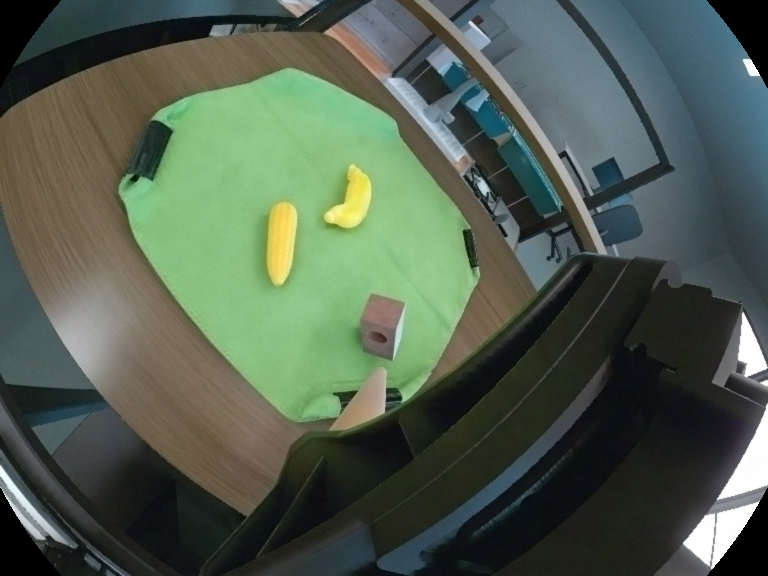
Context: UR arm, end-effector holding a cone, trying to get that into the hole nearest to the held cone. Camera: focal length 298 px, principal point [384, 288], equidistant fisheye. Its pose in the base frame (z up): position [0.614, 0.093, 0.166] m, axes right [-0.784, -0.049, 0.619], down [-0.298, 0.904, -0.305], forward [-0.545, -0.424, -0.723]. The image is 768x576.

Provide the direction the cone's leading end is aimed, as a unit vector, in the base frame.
[-0.47, -0.85, -0.24]

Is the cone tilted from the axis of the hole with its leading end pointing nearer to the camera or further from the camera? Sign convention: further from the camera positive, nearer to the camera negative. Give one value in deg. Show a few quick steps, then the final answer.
If it were straight, the cone would be seen about 69° from end-on
It's seen about 52° from end-on
Its rear end leans 69 - 52 = 17° nearer to the camera, so its leading end points further from the camera
Final answer: 17

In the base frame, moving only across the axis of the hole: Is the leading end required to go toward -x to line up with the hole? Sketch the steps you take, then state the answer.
Move to the right ≈ -8.5 mm, along [-0.80, 0.29, 0.52]
Move further from the camera ≈ 10.3 mm, along [-0.49, 0.18, -0.85]
x: -8.5 × -0.8 + 10.3 × -0.49 = 1.8 mm
Final answer: No

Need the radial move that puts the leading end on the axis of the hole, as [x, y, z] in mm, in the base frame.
[1.8, -0.7, -13.2]

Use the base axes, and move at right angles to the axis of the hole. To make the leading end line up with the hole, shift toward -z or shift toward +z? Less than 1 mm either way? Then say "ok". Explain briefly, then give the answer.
Move to the right ≈ -8.5 mm, along [-0.80, 0.29, 0.52]
Move further from the camera ≈ 10.3 mm, along [-0.49, 0.18, -0.85]
z: -8.5 × 0.52 + 10.3 × -0.85 = -13.2 mm
Final answer: -z

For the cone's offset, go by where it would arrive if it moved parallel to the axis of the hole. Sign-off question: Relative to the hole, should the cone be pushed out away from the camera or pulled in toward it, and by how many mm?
Out away from the camera, 10.3 mm

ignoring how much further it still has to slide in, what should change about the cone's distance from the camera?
make it farther

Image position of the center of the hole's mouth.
[377, 337]

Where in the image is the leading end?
[382, 368]

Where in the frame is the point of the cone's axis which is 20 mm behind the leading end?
[370, 398]

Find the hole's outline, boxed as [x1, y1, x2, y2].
[367, 331, 387, 342]

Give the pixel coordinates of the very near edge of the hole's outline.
[378, 332]

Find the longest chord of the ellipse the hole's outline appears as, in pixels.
21 px

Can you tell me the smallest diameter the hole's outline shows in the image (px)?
9 px

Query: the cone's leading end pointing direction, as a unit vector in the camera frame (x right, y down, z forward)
[0.27, -0.55, 0.79]

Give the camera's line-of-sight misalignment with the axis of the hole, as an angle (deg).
64°

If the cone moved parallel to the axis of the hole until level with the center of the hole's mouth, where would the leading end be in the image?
[394, 334]
